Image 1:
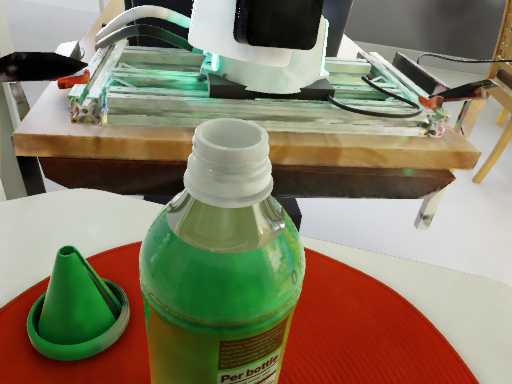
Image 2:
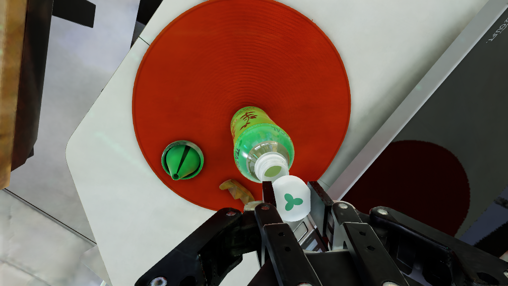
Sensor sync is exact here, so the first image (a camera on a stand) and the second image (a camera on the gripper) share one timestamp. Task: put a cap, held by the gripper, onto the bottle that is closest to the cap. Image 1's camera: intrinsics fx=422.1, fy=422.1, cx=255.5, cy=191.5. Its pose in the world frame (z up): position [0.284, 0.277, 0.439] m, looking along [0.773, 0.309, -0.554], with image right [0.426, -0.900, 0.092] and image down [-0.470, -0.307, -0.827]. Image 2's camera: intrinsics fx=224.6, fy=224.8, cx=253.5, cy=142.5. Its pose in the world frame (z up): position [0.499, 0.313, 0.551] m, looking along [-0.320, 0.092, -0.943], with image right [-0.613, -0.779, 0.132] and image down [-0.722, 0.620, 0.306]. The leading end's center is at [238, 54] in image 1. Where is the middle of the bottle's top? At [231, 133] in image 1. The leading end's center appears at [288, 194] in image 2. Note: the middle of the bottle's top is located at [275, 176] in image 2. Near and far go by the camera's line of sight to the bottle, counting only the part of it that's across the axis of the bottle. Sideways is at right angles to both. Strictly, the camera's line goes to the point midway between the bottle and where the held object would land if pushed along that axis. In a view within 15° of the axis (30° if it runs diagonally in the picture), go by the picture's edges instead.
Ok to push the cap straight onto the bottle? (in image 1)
No. Tilt the cap's tail end 8° to the left and 11° toward the viewer, pivoting on its leading end. Move the cap 4 mm away from the viewer. Then guide it straight on.
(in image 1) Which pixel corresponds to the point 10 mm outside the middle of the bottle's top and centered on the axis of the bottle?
[233, 105]
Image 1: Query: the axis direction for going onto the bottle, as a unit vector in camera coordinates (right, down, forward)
[-0.09, 0.83, 0.55]
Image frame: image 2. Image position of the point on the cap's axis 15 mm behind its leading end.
[292, 201]
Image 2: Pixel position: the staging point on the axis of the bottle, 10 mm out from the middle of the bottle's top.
[278, 181]
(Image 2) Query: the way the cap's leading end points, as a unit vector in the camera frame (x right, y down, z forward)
[-0.02, -0.11, 0.99]
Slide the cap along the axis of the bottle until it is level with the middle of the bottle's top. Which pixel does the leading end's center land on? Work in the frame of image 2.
[279, 177]
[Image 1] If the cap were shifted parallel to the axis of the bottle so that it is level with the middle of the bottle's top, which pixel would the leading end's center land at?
[232, 138]
